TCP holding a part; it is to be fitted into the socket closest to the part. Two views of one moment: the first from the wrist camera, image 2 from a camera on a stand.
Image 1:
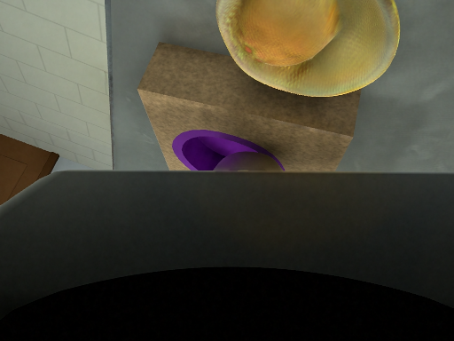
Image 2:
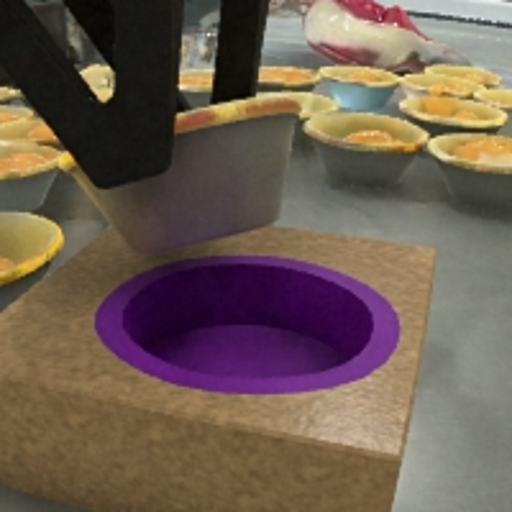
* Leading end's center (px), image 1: (247, 175)
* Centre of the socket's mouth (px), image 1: (227, 163)
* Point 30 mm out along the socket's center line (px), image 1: (209, 219)
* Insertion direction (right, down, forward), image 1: [0.28, -0.87, 0.40]
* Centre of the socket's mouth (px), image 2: (248, 313)
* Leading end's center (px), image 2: (207, 240)
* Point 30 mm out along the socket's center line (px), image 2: (250, 164)
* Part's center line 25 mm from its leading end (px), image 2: (178, 125)
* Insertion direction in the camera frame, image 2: [0.08, 0.88, 0.47]
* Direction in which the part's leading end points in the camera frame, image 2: [0.25, 0.96, 0.09]
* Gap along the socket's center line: 9 mm
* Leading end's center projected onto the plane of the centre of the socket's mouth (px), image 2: (207, 279)
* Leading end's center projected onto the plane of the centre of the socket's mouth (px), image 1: (252, 158)
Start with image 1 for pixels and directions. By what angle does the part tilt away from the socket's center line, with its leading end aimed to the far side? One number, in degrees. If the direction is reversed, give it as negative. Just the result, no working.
21.7
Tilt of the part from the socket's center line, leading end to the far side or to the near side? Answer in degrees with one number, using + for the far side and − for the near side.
21.7
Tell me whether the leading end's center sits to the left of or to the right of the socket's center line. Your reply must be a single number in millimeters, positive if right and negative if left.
11
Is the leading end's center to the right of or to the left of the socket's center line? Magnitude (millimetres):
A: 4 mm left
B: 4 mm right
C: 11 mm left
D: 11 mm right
D
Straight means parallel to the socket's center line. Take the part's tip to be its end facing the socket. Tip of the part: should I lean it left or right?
Right.
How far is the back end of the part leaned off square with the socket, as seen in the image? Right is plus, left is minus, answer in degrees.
11.6°
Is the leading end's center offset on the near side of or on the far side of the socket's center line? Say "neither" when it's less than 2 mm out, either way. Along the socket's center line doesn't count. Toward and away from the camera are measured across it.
Near side
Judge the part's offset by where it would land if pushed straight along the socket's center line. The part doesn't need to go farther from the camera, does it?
Yes, it does.
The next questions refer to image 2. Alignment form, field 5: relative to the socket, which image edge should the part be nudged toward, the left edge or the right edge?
Right edge
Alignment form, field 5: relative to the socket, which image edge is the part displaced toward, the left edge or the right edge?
Left edge
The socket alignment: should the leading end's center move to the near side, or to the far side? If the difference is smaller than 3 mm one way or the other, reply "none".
Near side
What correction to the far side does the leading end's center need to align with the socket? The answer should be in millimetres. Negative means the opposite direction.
-16
